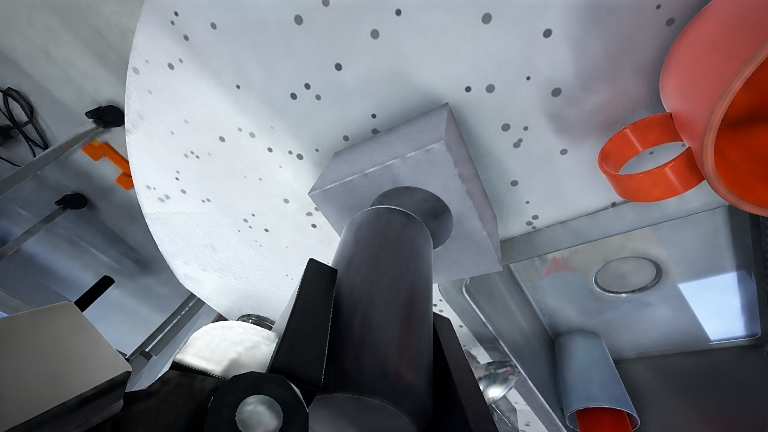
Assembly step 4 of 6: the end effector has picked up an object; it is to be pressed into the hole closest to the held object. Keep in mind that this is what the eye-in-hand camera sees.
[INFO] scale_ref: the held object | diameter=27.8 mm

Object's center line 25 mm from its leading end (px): (377, 298)
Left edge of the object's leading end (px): (349, 228)

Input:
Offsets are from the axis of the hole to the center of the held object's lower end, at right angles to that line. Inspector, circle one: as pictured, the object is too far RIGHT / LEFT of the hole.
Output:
Left

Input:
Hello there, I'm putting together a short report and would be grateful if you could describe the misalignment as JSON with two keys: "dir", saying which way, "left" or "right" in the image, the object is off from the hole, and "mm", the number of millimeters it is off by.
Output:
{"dir": "left", "mm": 6.0}
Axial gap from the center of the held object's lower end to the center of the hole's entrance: 0.0145 m

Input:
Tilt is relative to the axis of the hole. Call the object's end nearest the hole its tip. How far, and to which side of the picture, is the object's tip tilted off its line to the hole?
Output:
3° to the left

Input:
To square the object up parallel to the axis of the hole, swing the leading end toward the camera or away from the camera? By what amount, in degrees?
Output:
4° toward

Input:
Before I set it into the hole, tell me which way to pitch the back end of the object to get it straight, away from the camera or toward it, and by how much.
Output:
Away from the camera by 4°
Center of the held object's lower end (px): (388, 236)
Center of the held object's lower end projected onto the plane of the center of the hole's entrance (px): (395, 209)

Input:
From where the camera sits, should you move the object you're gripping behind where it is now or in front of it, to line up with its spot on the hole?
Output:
Behind
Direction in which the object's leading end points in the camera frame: [0.12, -0.57, 0.81]
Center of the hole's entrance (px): (410, 222)
